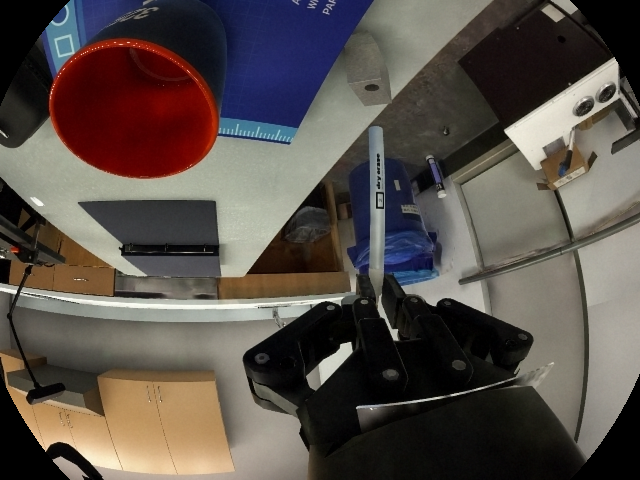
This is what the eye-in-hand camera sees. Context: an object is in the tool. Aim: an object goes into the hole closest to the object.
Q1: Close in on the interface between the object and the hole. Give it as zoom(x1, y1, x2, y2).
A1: zoom(330, 60, 460, 190)
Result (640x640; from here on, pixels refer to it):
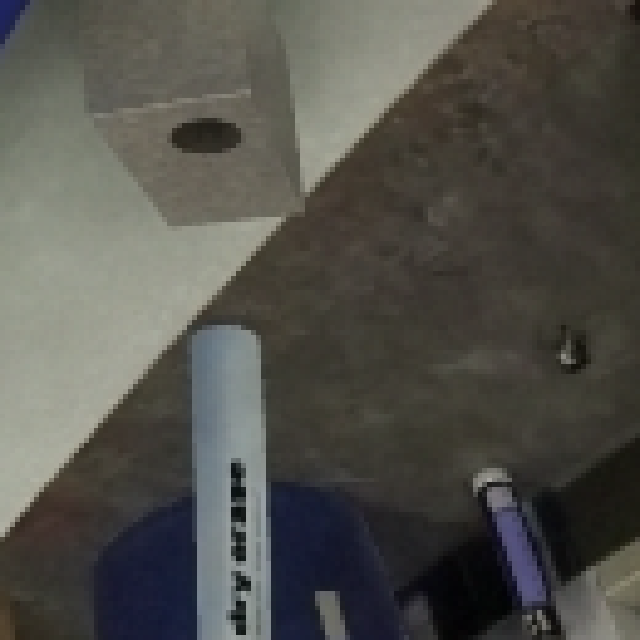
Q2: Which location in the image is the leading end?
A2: (224, 337)
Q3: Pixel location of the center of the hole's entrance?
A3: (206, 136)
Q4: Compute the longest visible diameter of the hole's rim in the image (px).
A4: 73 px
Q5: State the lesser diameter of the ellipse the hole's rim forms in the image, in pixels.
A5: 33 px
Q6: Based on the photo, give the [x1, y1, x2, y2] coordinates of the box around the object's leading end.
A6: [189, 323, 258, 350]
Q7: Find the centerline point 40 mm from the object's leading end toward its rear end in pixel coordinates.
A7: (233, 598)
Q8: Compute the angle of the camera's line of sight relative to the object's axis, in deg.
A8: 66 degrees
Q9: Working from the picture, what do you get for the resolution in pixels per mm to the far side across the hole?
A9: 3.0
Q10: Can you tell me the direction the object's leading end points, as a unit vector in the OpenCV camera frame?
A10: [0.01, -1.00, -0.05]
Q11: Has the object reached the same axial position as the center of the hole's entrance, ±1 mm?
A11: no
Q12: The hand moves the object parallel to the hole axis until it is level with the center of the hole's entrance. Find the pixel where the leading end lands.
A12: (208, 141)
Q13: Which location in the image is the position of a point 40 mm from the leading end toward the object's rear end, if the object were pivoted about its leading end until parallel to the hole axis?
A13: (235, 601)
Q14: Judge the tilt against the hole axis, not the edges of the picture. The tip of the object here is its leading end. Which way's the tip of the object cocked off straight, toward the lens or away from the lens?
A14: Away
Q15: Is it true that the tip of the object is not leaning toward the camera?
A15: Yes
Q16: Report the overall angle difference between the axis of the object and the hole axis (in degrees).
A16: 5 degrees
